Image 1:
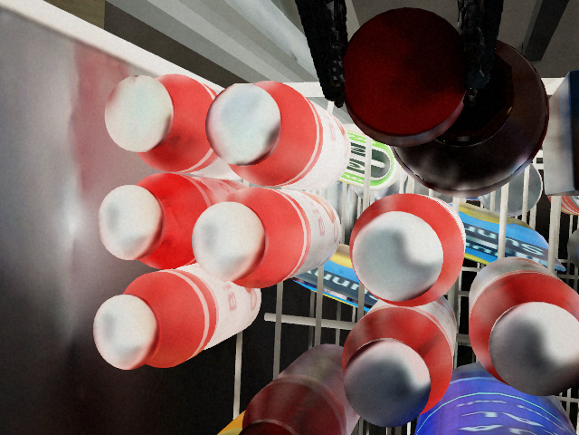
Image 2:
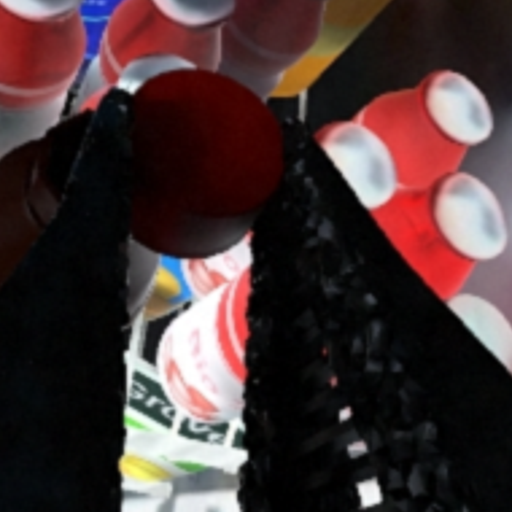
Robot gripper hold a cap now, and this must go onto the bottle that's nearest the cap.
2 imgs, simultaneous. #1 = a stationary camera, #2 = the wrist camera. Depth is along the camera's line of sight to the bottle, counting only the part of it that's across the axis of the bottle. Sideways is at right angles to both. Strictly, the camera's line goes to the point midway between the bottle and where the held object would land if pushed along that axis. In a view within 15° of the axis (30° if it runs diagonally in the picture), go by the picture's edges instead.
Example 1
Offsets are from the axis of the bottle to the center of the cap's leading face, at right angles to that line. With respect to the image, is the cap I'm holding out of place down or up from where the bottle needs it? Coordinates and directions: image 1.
up

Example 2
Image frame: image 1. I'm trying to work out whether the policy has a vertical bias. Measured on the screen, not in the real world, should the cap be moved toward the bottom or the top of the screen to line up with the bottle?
Bottom

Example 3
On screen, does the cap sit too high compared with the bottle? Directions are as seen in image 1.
Yes

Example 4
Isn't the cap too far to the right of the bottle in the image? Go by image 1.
No

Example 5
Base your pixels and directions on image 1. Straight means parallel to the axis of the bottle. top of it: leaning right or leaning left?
right

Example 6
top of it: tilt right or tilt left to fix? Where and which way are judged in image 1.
left

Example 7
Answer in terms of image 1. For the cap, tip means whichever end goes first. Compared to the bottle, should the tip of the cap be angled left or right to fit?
Right.
